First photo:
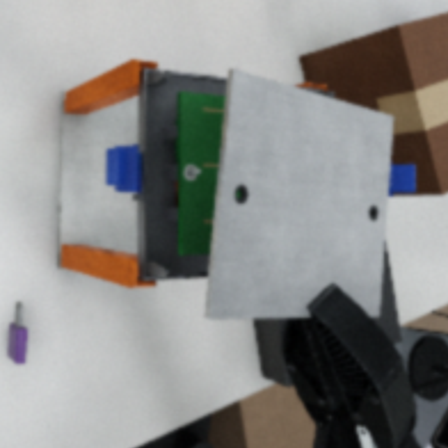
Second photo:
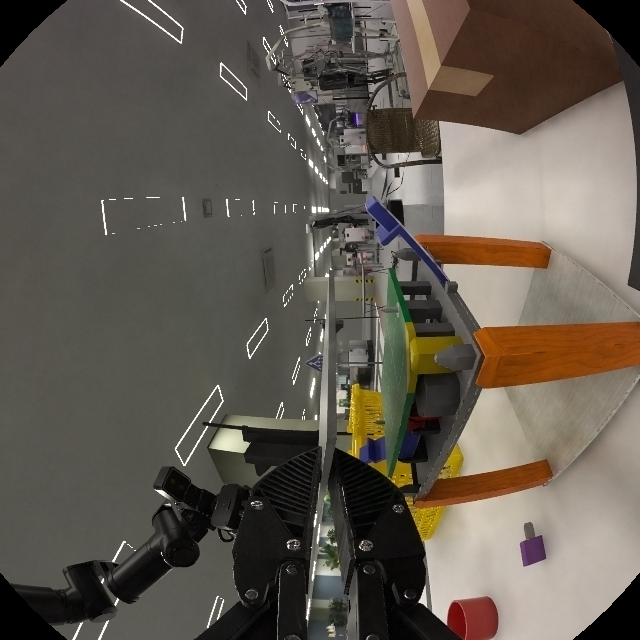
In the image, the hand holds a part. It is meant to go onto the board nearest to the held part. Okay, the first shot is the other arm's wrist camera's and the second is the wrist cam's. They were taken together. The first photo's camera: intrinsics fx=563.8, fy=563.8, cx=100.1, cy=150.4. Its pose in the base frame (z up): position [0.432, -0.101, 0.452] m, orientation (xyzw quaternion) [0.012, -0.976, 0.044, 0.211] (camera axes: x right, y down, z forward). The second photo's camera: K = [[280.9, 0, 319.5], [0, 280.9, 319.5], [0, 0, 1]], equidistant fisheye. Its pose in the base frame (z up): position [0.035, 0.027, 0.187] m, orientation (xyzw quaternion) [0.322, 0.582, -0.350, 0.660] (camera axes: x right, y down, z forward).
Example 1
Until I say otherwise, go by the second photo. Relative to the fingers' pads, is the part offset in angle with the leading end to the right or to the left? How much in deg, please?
Hard to tell from this view: somewhere between 82 deg right and 125 deg right. A closer look or another angle would help.
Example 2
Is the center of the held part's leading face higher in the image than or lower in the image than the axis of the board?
lower
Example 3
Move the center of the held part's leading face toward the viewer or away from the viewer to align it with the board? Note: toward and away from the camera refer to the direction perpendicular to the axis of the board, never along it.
away
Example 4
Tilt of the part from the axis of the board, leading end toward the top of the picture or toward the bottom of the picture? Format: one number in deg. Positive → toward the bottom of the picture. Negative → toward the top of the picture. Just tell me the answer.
2
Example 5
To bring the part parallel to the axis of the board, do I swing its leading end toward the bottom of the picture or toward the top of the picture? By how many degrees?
up, 2 deg
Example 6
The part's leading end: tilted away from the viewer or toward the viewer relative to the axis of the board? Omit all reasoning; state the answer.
away
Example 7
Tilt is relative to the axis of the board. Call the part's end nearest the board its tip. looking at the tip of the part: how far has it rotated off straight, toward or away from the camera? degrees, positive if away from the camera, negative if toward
+7°
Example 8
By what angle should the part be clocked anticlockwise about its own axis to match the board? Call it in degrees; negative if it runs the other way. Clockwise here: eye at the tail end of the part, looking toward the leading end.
5
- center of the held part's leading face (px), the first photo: (307, 204)
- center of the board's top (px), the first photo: (264, 174)
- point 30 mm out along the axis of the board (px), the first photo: (297, 172)
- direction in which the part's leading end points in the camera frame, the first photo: [-0.52, 0.01, 0.86]
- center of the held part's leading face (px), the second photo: (327, 404)
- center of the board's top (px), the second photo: (391, 377)
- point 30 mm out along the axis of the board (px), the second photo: (350, 377)
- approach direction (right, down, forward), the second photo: [0.99, -0.02, -0.12]
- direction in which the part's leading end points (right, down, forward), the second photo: [1.00, 0.05, 0.00]
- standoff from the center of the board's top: 45.6 mm
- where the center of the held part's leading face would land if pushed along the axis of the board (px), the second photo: (392, 403)
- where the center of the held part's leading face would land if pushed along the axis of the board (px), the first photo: (255, 203)
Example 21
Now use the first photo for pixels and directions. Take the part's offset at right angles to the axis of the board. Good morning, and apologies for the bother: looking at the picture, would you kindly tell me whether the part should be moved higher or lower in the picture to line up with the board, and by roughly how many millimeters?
Higher, by 18.7 mm
